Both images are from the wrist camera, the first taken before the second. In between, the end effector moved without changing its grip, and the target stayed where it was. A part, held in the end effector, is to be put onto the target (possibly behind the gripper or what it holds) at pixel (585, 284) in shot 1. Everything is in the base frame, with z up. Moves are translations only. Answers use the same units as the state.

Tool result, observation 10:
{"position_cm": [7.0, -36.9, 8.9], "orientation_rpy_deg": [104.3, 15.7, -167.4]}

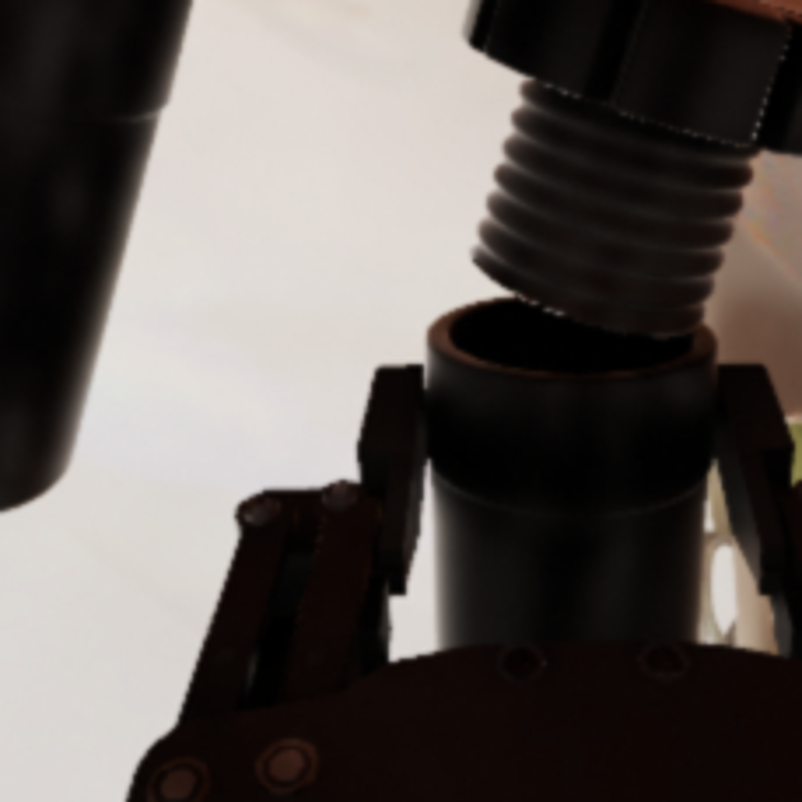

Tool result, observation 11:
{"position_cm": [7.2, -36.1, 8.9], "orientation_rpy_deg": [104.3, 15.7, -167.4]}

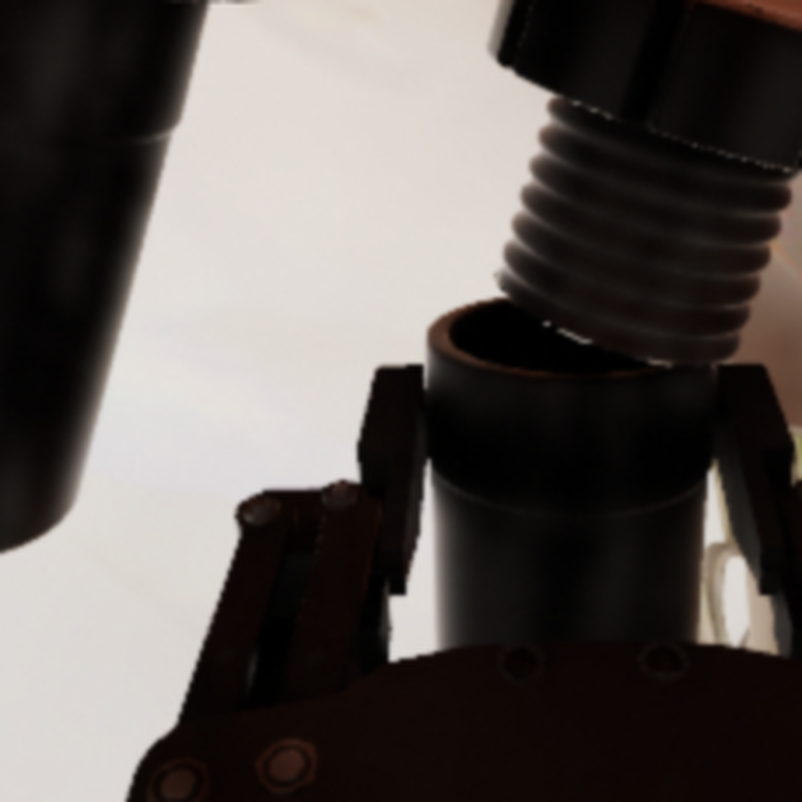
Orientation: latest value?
[104.3, 15.7, -167.4]
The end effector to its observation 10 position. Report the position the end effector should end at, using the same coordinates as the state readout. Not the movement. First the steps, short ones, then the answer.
Now at [7.2, -36.1, 8.9]
Move by [-0.2, -0.8, 0.0]
x: 7.2 - 0.2 = 7.0
y: -36.1 - 0.8 = -36.9
z: 8.9 + 0.0 = 8.9
So: [7.0, -36.9, 8.9]
